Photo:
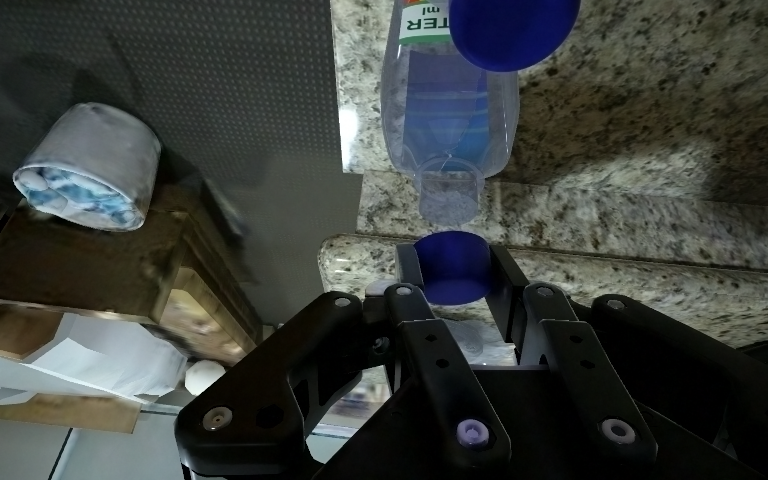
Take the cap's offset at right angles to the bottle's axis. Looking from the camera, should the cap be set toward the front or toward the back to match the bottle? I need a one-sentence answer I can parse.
It should be set toward the back.
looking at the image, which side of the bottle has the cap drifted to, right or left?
right
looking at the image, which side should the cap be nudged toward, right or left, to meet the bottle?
left
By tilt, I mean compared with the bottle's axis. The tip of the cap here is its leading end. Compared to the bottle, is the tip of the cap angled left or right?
Left.
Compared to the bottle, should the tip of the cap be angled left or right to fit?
Right.
